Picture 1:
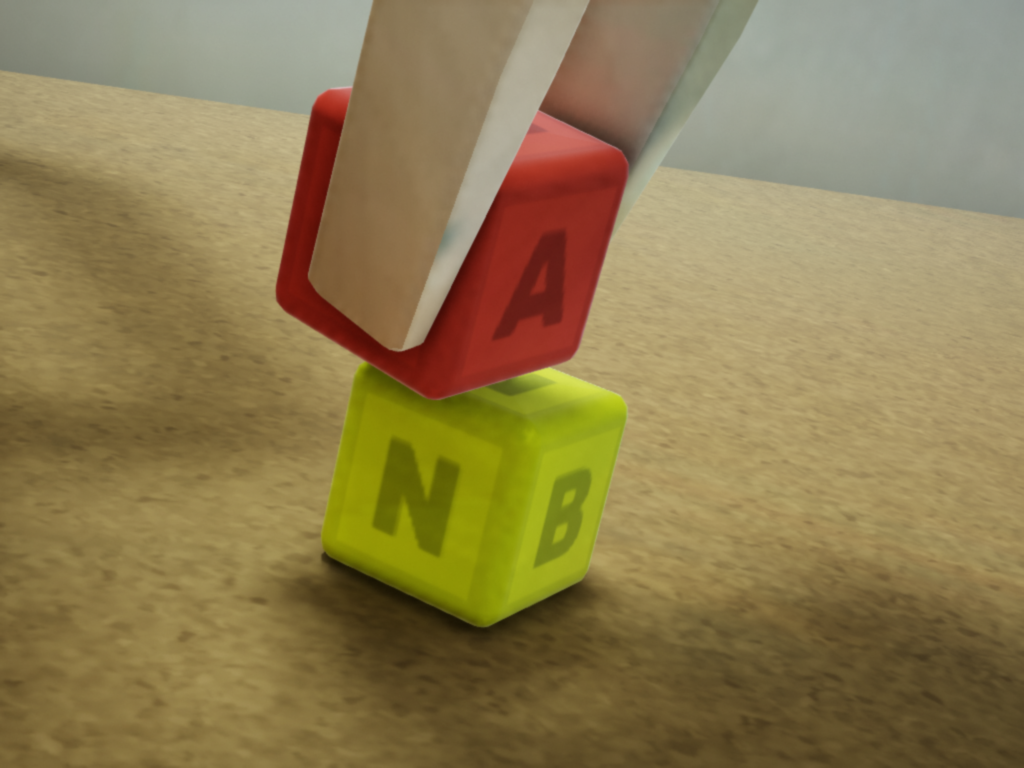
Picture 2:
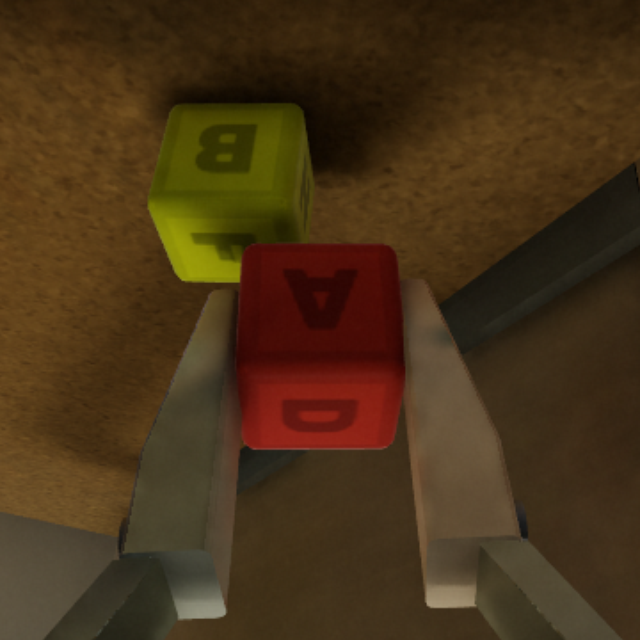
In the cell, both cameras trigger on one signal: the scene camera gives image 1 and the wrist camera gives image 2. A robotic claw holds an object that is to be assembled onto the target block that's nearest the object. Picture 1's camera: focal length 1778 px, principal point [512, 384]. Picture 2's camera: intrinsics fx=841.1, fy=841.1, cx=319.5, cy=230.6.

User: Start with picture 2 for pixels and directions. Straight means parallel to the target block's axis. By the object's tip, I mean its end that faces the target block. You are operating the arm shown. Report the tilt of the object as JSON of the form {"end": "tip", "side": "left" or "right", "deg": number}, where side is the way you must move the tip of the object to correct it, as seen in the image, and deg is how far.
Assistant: {"end": "tip", "side": "right", "deg": 4.9}

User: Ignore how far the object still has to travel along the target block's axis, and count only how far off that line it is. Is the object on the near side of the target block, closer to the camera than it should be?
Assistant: Yes

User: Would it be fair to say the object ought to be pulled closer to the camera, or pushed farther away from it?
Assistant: pushed

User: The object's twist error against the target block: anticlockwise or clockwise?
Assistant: The twist error is clockwise.

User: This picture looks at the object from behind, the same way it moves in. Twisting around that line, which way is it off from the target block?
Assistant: Clockwise.

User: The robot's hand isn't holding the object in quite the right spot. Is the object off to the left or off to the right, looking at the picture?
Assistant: It's off to the right.

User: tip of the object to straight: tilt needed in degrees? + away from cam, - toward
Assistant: -6.4°
